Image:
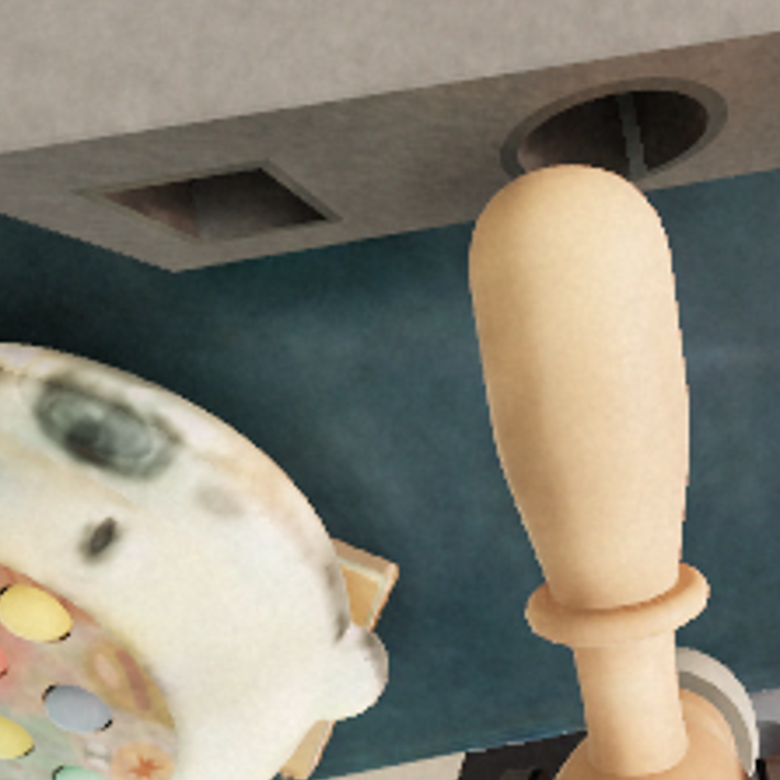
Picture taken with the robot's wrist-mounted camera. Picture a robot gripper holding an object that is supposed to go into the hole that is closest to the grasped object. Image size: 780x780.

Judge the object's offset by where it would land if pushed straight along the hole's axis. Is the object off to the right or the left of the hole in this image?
The left
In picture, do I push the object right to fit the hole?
Yes
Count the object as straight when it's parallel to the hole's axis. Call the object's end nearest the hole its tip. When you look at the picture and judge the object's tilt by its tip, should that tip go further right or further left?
The tip should go further left.
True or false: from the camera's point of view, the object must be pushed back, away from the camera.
True
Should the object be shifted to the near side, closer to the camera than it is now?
No
